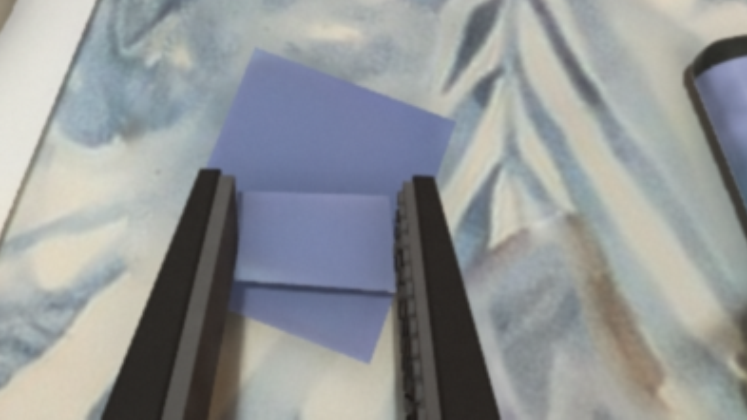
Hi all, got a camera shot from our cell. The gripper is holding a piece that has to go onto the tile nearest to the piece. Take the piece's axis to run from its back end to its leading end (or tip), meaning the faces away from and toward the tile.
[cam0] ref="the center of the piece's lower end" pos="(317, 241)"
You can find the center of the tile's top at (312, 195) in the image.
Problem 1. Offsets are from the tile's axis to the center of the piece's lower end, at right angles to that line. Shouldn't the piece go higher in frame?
Yes
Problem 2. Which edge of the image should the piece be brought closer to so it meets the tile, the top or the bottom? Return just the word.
top
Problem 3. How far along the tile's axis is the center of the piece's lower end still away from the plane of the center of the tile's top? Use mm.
Can't tell exactly when looking along the axis: about 7 to 25 mm. A look from the side would help.
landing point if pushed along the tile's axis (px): (318, 247)
